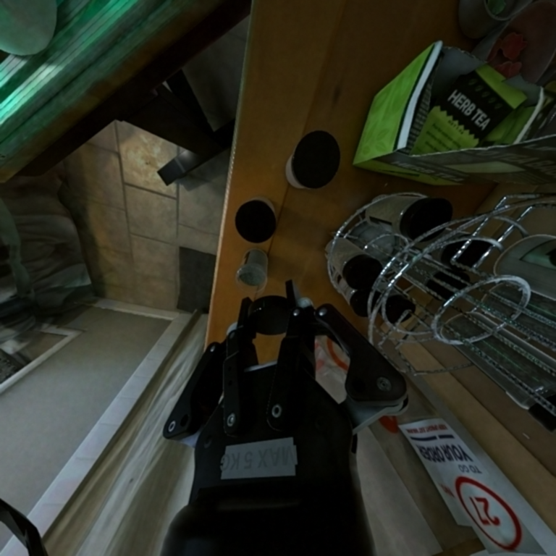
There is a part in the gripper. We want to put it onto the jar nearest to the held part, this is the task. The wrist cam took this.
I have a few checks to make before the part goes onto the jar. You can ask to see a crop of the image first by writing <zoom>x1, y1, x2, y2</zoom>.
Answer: <zoom>180, 210, 330, 360</zoom>
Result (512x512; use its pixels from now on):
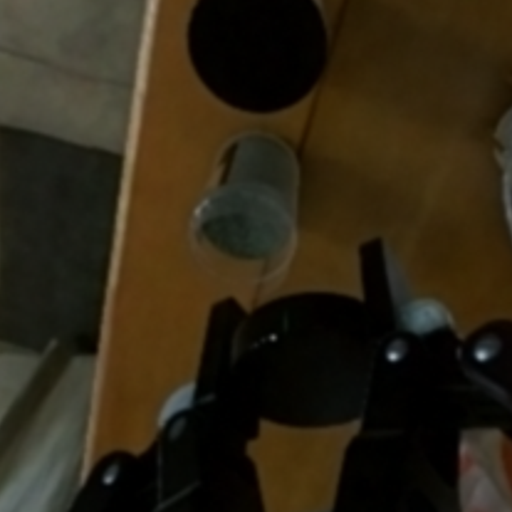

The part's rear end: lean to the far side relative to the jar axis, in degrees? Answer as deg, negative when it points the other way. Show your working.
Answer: Leading end at [314, 346]
10 mm back along its center line: [315, 376]
If it were straight, that would be at [315, 371]
The difference has a component of 5.7 px to the far side
At about 2.88 px/mm, that's 5.7 / 2.88 = 2.0 mm
Its rear end leans asin(2.0 / 10) = 12° that way, so its leading end points to the near side
So: 12

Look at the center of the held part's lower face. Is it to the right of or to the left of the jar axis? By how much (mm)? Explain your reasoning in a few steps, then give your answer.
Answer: Leading end at [314, 346], jar at [242, 240]
Gap along the axis ≈ 78.7 mm
Pushed straight on, it lands at [313, 215]
Its miss has a component of 67.5 px right
Scale that way ≈ 2.48 px/mm
Offset = 67.5 / 2.48 = 27.2 mm
So: 27.2 mm right

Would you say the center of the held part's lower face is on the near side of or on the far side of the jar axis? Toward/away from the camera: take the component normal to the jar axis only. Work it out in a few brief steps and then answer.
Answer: Leading end at [314, 346], jar at [242, 240]
Gap along the axis ≈ 78.7 mm
Pushed straight on, it lands at [313, 215]
Its miss has a component of 32.5 px to the near side
Scale that way ≈ 2.16 px/mm
Offset = 32.5 / 2.16 = 15.0 mm
So: near side
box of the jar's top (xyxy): [188, 192, 295, 284]
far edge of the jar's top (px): [239, 284]
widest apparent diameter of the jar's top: 108 px
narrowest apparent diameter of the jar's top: 91 px
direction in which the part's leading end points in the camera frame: [-0.05, -0.65, 0.76]
